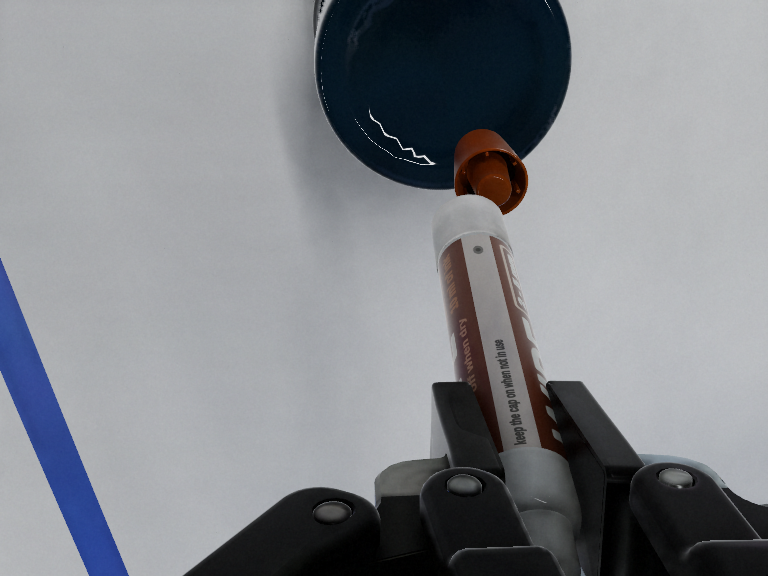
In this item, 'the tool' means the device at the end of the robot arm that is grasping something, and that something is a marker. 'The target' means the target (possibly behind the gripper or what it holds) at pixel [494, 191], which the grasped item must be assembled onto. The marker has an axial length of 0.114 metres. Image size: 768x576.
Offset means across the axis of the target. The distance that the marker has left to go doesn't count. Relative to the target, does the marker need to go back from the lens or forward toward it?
Forward toward the lens, 4 mm.
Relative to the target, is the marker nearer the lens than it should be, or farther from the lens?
Farther
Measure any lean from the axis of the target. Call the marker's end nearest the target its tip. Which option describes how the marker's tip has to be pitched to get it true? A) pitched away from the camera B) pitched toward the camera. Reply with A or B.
A
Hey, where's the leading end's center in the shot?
(467, 225)
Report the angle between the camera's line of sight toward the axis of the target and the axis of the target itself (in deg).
22.1°
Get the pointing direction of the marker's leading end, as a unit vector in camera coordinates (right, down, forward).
[-0.04, -0.60, 0.80]
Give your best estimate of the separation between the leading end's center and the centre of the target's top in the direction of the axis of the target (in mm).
6 mm
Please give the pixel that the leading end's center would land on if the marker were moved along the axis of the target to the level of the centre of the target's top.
(464, 216)
